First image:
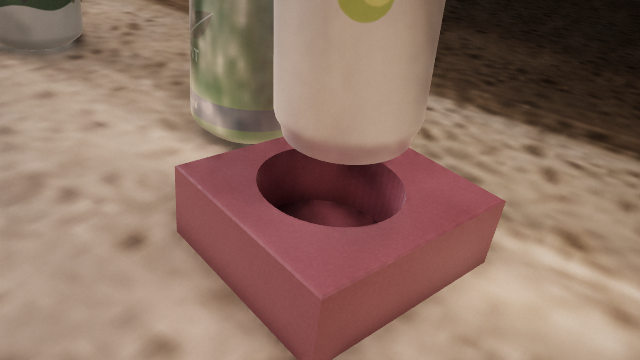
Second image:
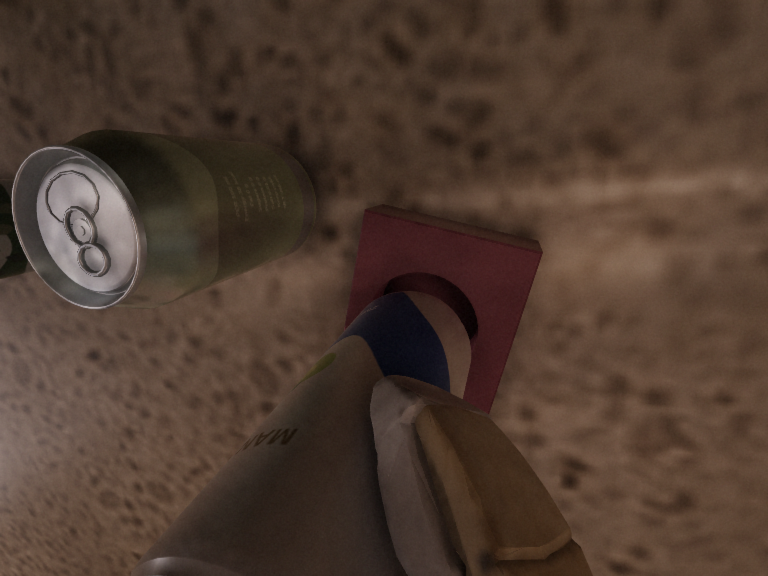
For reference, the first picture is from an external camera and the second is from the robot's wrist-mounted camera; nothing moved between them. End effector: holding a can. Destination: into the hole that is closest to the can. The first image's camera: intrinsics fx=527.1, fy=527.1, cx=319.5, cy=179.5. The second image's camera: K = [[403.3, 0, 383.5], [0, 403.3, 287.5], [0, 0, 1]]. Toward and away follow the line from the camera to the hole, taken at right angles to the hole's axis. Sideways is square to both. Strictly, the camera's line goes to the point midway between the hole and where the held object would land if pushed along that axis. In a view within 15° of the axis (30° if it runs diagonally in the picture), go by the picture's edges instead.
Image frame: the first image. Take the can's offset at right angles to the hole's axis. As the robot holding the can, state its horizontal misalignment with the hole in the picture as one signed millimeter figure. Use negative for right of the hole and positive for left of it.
-2.8 mm

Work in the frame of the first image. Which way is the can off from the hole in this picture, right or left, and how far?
Right, 2.8 mm

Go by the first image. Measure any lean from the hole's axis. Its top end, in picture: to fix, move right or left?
right

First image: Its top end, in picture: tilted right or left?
left

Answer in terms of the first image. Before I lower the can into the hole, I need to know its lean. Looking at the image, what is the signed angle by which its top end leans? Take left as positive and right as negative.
3°

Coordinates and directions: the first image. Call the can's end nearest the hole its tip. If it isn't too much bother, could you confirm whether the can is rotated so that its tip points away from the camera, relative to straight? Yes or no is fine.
Yes

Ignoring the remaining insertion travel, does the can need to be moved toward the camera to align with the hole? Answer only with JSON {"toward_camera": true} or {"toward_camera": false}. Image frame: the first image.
{"toward_camera": true}
